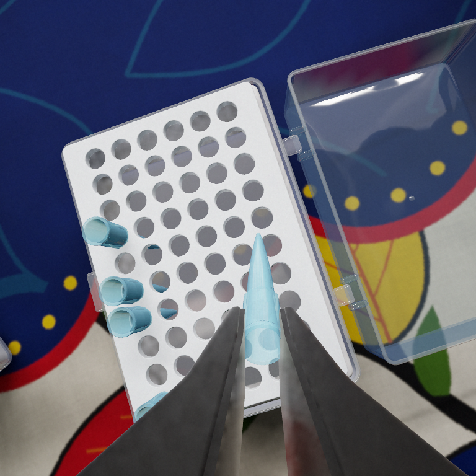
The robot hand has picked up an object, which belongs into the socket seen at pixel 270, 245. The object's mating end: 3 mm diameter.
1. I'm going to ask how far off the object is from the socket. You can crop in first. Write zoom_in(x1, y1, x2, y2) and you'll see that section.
zoom_in(210, 170, 320, 280)
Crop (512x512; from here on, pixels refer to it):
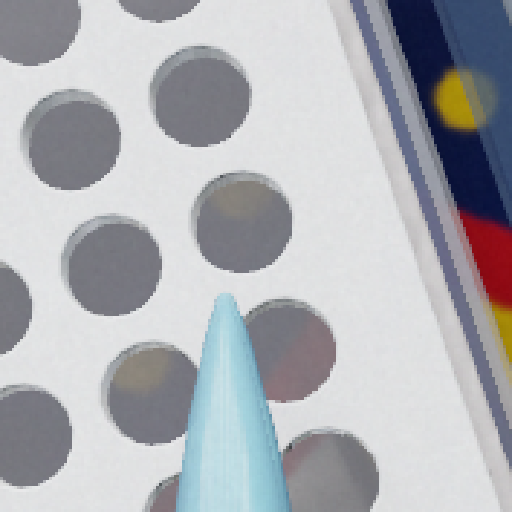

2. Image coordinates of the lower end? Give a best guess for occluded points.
[225, 301]

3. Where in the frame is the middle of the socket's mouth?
[284, 351]

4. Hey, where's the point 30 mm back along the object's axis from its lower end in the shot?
[231, 455]

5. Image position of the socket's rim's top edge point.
[283, 299]

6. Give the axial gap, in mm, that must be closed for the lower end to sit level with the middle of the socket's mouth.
Hard to tell from nearly end-on: probably 0 to 17 mm. A look from the side would help.

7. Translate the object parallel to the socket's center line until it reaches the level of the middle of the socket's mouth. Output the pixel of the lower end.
[233, 311]

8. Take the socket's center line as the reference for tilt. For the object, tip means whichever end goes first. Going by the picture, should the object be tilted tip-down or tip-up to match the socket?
tip-down

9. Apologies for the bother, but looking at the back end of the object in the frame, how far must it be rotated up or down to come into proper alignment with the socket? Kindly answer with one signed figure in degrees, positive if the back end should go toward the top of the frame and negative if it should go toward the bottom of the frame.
+25°

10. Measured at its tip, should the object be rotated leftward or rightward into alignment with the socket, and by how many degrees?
Rightward, 5°

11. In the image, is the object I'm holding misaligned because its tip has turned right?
No

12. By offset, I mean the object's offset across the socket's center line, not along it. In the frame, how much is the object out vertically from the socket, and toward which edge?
3 mm, toward the top edge

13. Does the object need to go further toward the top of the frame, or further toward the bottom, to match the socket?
Further toward the bottom
